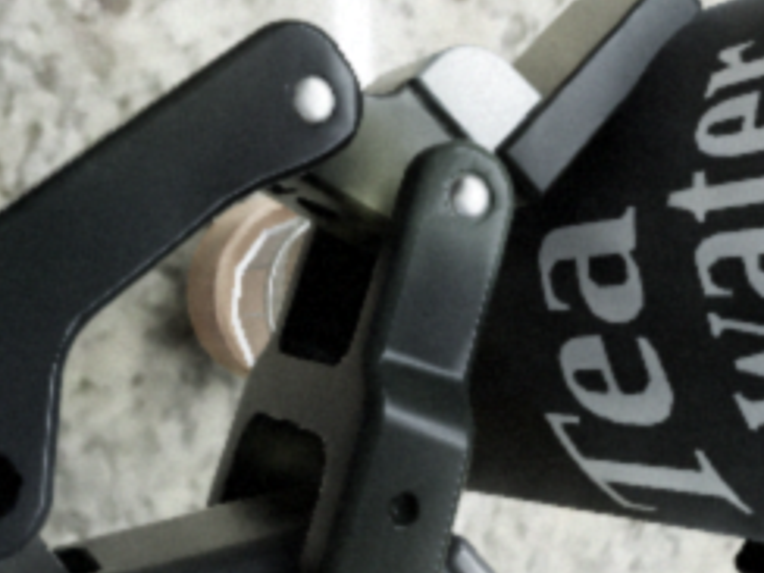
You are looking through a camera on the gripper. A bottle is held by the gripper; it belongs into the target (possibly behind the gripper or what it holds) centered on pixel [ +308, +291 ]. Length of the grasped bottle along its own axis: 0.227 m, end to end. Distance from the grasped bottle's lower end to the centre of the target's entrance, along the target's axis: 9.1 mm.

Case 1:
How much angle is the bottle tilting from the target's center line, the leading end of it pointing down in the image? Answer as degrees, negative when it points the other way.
6
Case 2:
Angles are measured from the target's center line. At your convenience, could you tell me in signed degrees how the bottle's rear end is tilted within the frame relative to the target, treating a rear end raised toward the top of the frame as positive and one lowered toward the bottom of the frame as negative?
+6°
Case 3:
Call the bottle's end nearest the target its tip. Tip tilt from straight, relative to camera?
5° toward the camera.
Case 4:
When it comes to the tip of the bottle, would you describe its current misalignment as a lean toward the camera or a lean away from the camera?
Toward
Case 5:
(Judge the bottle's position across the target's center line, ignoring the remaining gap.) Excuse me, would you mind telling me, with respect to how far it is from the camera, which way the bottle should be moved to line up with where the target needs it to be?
Farther from the camera
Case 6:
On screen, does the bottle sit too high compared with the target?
No
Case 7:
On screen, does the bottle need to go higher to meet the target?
Yes
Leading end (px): (313, 305)
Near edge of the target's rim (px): (223, 282)
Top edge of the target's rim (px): (318, 202)
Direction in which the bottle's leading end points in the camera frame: [-0.50, 0.20, 0.84]
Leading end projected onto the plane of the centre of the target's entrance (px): (297, 303)
